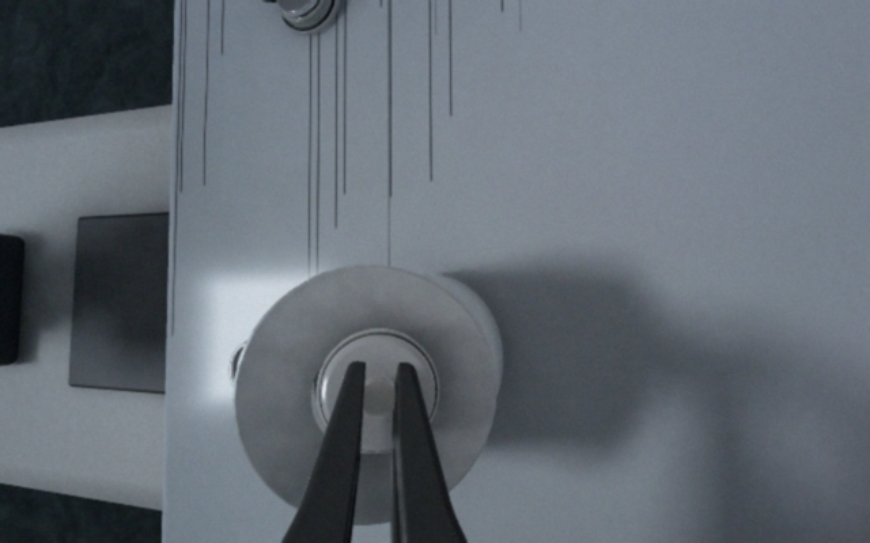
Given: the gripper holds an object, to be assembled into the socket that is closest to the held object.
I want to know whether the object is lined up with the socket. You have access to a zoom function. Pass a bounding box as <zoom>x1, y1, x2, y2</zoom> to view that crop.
<zoom>250, 250, 480, 480</zoom>
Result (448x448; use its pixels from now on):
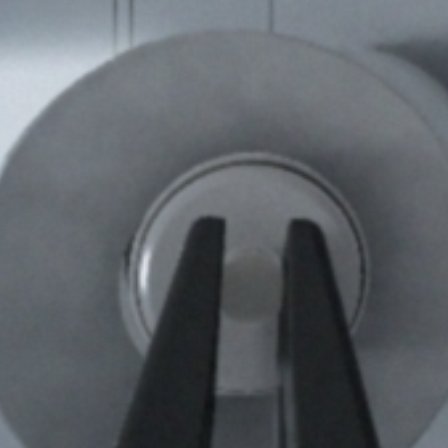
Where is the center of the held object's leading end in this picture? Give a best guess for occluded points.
[250, 268]
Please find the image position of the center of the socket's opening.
[233, 284]
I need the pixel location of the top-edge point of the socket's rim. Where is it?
[233, 173]
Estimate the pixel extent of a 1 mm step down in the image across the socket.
7.3
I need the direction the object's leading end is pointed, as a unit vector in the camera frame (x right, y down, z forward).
[-0.11, 0.07, 0.99]
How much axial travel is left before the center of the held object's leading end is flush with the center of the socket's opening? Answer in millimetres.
Hard to tell from nearly end-on: probably 0 to 11 mm. A side view would help.
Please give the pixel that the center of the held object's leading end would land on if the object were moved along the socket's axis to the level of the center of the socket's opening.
[246, 255]
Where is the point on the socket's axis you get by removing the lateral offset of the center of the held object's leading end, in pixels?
[236, 299]
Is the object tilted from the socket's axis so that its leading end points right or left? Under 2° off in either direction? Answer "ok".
Right
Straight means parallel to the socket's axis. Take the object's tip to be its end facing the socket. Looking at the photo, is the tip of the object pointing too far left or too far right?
It's pointing too far right.
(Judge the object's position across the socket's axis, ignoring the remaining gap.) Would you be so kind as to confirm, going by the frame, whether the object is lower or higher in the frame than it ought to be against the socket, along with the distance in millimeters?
Higher, 4.0 mm
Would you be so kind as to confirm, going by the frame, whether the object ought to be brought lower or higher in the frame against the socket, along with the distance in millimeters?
Lower, 4.0 mm
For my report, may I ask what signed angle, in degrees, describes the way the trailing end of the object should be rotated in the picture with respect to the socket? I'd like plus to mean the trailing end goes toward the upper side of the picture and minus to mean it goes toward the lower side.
-5°
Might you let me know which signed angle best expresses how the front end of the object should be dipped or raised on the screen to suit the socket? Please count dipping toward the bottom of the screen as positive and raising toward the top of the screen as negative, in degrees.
-5°
